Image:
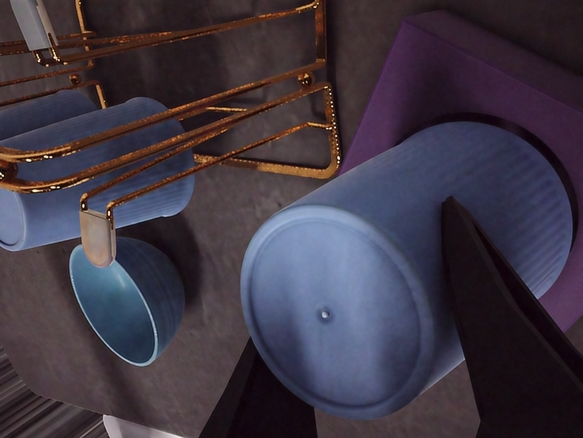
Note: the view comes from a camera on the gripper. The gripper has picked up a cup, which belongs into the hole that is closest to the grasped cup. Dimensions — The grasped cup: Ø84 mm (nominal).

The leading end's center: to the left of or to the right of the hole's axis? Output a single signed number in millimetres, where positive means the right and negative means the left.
0.7

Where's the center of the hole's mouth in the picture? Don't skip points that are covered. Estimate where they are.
[466, 210]

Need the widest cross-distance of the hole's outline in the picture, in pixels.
207

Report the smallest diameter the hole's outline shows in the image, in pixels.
179

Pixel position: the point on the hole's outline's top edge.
[484, 113]

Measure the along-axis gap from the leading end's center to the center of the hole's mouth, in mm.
9.8

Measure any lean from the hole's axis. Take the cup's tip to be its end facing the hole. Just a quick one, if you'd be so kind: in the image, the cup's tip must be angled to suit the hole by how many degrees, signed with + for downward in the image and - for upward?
-11°

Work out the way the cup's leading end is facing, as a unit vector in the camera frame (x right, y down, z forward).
[0.58, -0.21, 0.79]

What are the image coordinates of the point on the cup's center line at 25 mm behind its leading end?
[438, 237]

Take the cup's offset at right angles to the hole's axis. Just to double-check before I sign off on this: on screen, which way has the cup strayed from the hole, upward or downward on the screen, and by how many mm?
Downward, 1.6 mm

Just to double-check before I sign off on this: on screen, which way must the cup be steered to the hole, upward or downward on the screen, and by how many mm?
Upward, 1.6 mm

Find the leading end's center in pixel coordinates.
[459, 222]

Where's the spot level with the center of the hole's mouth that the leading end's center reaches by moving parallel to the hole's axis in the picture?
[467, 214]

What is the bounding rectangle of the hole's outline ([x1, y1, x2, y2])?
[378, 112, 578, 298]

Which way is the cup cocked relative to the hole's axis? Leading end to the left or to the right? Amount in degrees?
0 degrees
